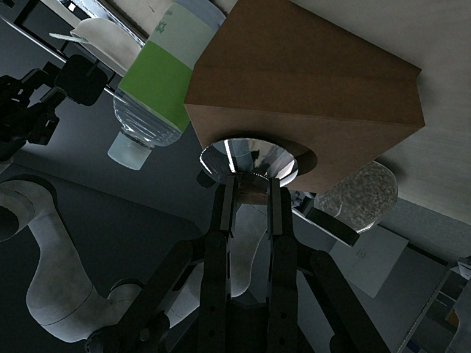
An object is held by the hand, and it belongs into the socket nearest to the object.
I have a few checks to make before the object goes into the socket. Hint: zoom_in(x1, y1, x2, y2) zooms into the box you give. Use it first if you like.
zoom_in(150, 70, 380, 300)
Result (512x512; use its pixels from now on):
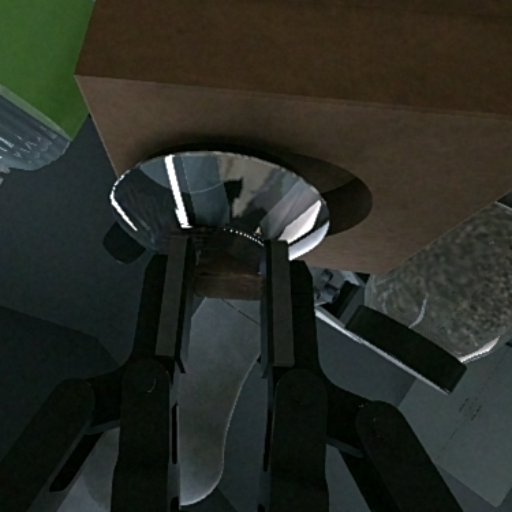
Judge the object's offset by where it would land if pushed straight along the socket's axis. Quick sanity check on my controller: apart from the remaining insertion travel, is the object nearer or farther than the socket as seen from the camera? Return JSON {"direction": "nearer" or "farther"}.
{"direction": "nearer"}
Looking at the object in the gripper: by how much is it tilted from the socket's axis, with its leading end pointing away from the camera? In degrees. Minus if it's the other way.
8
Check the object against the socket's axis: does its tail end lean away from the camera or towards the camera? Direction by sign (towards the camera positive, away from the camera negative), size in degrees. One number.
8
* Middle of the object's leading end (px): (218, 205)
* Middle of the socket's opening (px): (261, 205)
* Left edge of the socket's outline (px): (161, 194)
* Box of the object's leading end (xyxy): [125, 141, 317, 248]
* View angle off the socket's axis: 65 deg
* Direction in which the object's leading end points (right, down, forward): [0.13, -0.87, 0.47]
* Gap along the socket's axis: 6.1 mm
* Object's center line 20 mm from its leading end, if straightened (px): (212, 255)
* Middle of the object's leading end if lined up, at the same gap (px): (260, 219)
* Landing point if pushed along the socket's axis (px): (220, 191)
